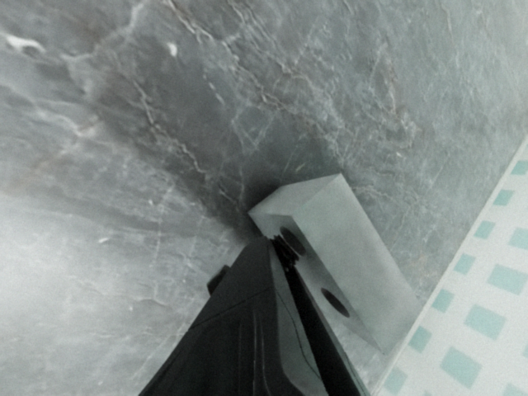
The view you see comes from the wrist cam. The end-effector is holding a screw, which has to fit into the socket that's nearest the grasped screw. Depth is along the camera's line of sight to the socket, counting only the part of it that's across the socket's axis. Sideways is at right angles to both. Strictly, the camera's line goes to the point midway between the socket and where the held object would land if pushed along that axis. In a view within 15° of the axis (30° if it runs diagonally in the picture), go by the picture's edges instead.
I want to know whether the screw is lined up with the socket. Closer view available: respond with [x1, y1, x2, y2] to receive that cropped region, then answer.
[250, 190, 350, 290]
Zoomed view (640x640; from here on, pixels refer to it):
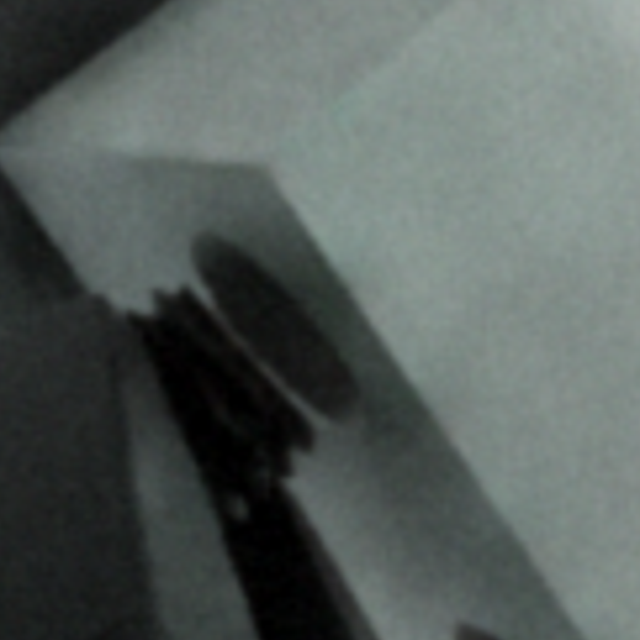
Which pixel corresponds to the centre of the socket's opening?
(273, 329)
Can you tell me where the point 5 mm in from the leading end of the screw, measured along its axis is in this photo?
(192, 410)
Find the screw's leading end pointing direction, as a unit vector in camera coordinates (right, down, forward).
[0.75, -0.66, 0.04]
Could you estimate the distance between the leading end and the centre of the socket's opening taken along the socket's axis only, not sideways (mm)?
3 mm
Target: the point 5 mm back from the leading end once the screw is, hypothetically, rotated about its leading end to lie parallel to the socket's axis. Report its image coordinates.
(193, 409)
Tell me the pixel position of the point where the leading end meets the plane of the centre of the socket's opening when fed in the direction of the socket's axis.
(285, 328)
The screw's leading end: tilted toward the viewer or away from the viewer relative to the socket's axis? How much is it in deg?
Toward, 15 deg
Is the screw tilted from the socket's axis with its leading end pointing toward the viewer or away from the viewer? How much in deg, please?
Toward, 15 deg
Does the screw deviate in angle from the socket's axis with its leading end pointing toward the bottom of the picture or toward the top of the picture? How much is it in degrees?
0 deg
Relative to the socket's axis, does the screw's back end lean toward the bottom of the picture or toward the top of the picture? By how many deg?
0 deg
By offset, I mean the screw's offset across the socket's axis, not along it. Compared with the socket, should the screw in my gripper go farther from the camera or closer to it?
It should go farther from the camera.
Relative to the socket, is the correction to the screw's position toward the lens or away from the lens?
Away from the lens
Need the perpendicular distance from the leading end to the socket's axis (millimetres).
2 mm
